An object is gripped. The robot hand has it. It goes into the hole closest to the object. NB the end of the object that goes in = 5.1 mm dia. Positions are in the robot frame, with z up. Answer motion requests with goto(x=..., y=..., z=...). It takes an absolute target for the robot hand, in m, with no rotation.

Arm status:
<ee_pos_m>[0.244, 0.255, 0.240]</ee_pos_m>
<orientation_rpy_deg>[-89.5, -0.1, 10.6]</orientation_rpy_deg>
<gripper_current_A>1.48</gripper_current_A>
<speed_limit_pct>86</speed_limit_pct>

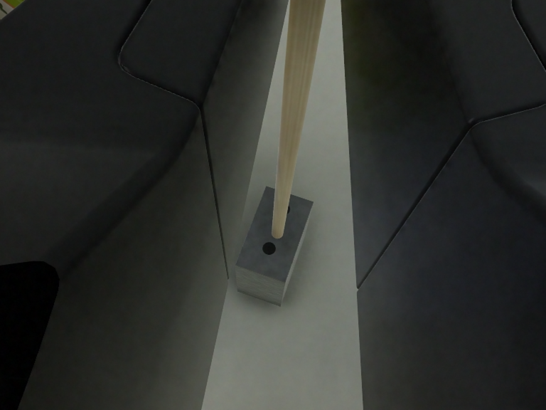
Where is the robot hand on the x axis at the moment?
0.244
